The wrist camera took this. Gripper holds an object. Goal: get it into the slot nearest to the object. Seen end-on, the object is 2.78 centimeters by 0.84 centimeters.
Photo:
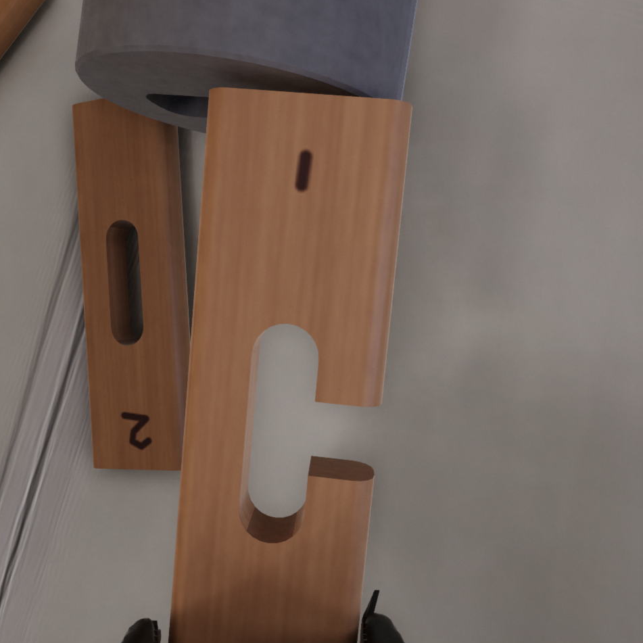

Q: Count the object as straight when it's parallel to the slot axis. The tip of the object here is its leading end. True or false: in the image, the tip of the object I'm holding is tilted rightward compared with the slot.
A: False
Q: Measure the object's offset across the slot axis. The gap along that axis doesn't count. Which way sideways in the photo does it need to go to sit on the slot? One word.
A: left
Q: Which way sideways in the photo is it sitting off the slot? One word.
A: right
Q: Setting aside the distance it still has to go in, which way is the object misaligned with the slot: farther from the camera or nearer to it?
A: Nearer
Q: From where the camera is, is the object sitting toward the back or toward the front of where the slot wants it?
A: front
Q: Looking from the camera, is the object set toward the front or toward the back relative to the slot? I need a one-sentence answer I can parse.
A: It is set toward the front.
